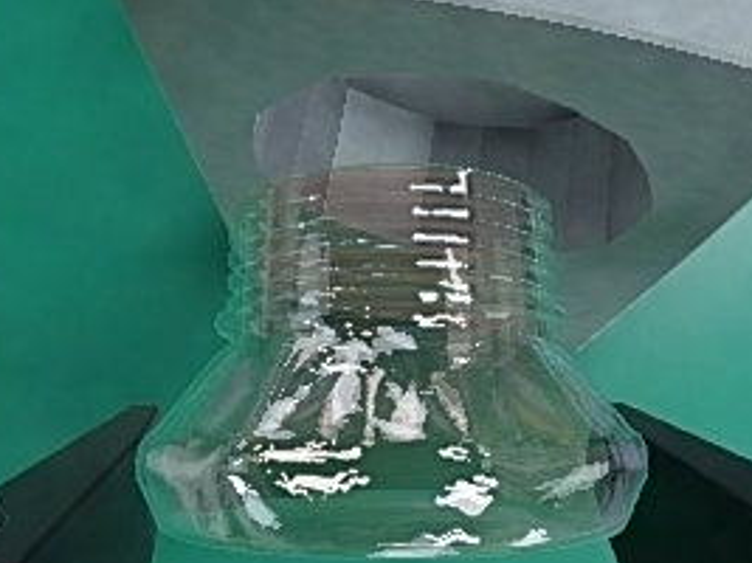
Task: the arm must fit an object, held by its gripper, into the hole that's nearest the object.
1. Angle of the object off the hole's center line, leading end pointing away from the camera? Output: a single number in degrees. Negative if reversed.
-4.5
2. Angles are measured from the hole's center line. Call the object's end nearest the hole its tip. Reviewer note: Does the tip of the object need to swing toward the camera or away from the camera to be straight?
The tip needs to swing 4.5° away from the camera.
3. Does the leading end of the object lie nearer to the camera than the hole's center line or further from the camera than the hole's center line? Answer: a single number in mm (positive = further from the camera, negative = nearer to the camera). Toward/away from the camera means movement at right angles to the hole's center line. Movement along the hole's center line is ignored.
1.2
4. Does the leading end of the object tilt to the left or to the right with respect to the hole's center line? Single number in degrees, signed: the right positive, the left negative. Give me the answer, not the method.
-10.4
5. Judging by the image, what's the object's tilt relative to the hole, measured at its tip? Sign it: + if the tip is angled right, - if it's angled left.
-10.4°
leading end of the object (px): (390, 217)
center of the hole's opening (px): (449, 183)
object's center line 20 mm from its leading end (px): (392, 362)
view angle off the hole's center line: 65.2°
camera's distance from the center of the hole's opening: 10.9 cm
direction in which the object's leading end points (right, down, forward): [0.00, -0.99, 0.15]
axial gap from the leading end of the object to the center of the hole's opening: 6.0 mm
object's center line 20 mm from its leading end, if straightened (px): (365, 358)
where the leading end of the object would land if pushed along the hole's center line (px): (397, 178)
